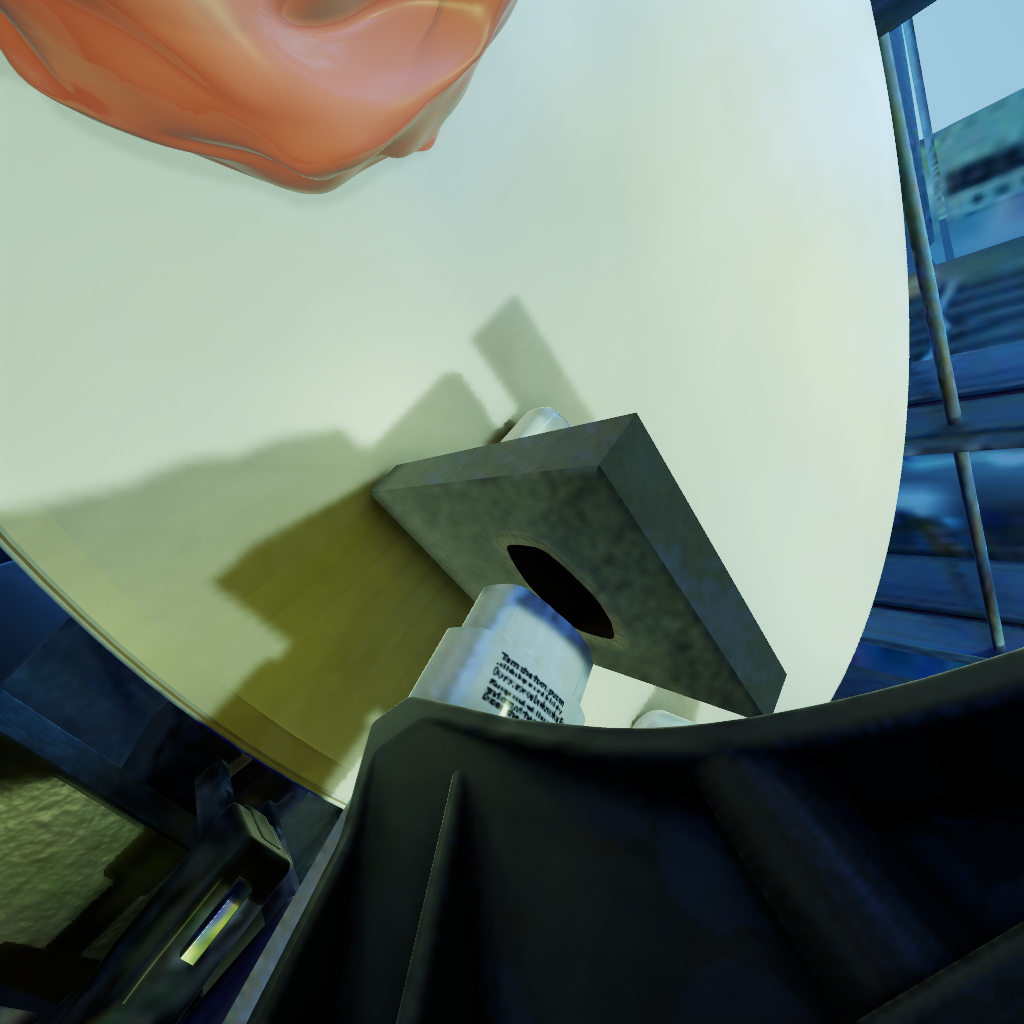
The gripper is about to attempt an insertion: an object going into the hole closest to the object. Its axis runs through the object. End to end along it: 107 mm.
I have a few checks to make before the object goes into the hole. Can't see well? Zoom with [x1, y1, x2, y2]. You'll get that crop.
[450, 480, 680, 710]
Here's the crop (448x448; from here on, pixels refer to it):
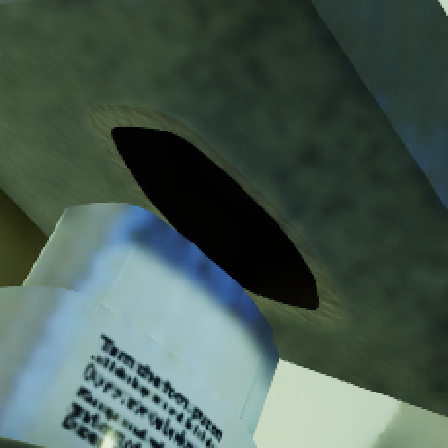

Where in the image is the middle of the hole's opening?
(216, 221)

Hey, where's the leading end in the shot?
(174, 289)

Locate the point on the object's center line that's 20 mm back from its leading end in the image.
(118, 417)

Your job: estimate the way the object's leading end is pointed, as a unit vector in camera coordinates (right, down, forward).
[0.40, -0.70, 0.59]

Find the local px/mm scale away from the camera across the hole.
2.4

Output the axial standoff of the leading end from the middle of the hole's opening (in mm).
12 mm

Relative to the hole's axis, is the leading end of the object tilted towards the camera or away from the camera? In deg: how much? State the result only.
Away, 10°

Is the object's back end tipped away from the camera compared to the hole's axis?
No

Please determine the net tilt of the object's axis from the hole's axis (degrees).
13°
